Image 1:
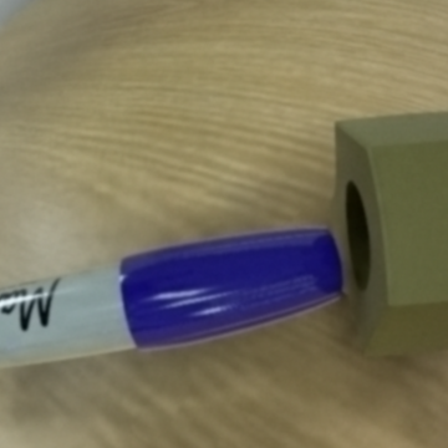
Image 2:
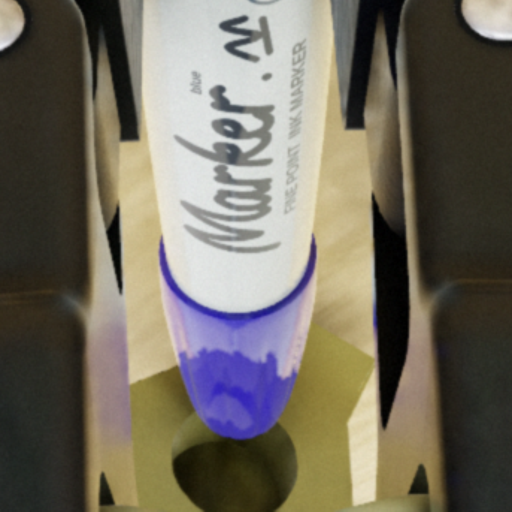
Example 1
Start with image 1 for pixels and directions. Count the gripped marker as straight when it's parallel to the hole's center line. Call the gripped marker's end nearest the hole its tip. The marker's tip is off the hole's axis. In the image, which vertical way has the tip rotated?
Up
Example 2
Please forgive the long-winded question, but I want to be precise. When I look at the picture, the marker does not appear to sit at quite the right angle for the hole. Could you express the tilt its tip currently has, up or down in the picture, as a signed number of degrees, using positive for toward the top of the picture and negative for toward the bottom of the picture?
+6°
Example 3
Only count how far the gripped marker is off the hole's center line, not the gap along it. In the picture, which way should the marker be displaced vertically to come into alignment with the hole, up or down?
Up
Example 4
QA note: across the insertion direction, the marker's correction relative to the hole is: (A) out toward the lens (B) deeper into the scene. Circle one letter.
A
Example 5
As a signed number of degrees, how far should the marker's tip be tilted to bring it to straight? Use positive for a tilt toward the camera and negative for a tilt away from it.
+10°
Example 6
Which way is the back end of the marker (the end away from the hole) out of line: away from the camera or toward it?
Toward it
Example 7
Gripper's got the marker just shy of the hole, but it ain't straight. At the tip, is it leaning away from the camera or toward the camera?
Away
